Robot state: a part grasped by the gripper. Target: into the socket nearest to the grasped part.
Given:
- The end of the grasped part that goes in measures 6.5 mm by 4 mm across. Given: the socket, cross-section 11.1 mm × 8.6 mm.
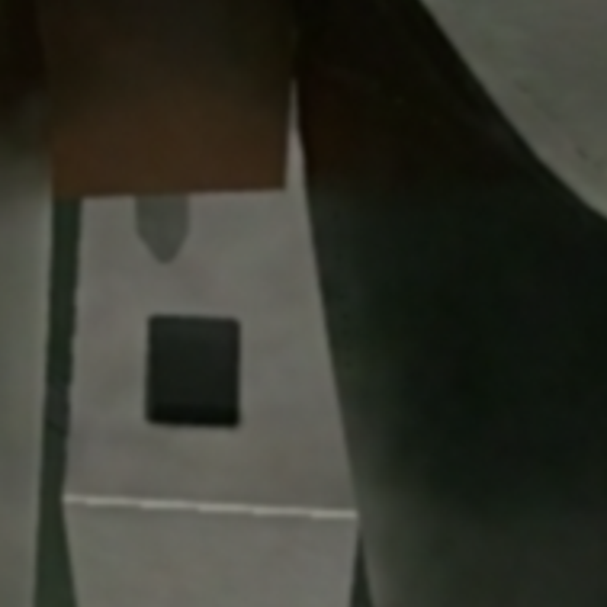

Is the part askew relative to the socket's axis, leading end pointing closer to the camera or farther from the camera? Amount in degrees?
farther, 3.3°
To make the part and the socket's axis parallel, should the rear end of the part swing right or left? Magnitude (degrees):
left, 0.1°
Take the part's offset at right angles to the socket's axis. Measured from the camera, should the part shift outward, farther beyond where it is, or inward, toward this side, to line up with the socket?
Outward
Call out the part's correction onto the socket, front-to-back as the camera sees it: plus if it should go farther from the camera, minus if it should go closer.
+6 mm
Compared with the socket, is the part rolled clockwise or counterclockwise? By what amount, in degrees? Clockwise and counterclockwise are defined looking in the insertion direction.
counterclockwise, 4.8°
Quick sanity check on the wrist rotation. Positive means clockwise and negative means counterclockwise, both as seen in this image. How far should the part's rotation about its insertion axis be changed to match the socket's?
4.8°
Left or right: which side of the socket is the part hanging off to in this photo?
left
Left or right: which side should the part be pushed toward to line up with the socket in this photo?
right
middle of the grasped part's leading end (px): [163, 242]
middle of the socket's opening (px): [192, 370]
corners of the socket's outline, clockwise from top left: [147, 313], [240, 317], [240, 429], [143, 424]
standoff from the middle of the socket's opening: 3.1 cm
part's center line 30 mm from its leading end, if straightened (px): [152, 2]
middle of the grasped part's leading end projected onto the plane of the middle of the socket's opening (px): [171, 429]
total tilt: 3.3°
